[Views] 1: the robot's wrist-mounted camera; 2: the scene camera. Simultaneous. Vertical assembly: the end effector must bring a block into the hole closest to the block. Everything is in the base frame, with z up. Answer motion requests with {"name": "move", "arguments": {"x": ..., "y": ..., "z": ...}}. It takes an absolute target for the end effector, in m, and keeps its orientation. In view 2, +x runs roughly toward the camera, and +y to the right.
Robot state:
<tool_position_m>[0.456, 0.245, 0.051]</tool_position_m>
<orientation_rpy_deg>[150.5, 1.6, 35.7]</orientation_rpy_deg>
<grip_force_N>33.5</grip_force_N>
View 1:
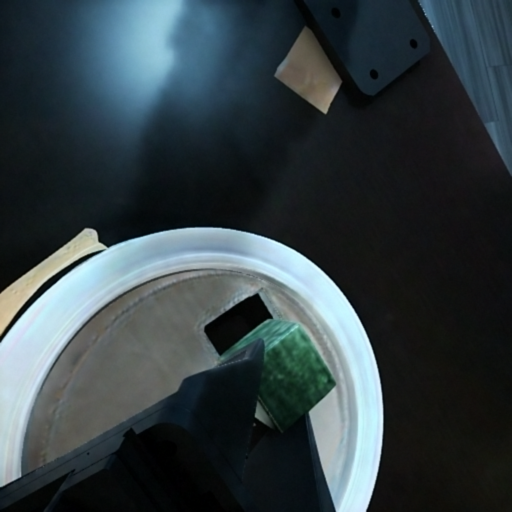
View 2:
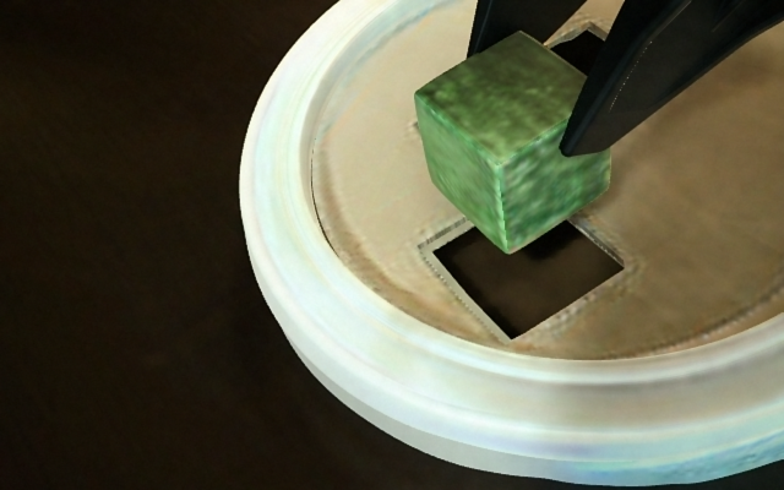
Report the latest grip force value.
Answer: 33.5 N
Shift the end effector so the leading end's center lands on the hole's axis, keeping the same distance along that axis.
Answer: {"name": "move", "arguments": {"x": 0.466, "y": 0.243, "z": 0.051}}
